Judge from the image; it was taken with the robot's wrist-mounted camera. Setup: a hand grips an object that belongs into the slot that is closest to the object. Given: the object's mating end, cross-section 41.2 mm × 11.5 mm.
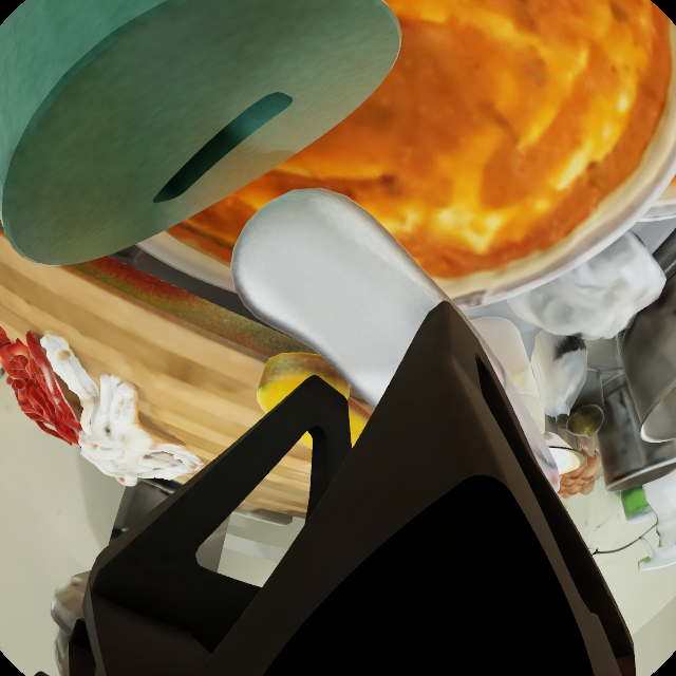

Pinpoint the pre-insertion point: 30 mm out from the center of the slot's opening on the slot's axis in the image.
[277, 258]
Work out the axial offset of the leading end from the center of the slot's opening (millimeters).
18.8 mm
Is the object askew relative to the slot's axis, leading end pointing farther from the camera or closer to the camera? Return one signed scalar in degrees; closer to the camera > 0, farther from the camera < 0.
1
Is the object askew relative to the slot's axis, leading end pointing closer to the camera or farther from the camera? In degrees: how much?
Closer, 1°
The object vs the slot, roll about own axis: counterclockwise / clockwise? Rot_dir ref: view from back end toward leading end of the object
Counterclockwise
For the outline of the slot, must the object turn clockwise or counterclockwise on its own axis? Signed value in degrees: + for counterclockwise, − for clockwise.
-10
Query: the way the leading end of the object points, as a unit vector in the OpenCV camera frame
[-0.65, -0.68, -0.33]
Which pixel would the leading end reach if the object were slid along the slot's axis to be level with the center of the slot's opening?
[216, 149]
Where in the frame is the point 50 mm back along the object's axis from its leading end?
[392, 363]
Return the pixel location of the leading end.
[255, 215]
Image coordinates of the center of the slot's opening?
[215, 151]
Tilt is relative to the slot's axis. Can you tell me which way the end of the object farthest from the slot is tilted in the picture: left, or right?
Right
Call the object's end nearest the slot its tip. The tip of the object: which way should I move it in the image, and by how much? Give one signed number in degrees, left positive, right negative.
-13°
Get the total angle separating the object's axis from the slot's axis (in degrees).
13°
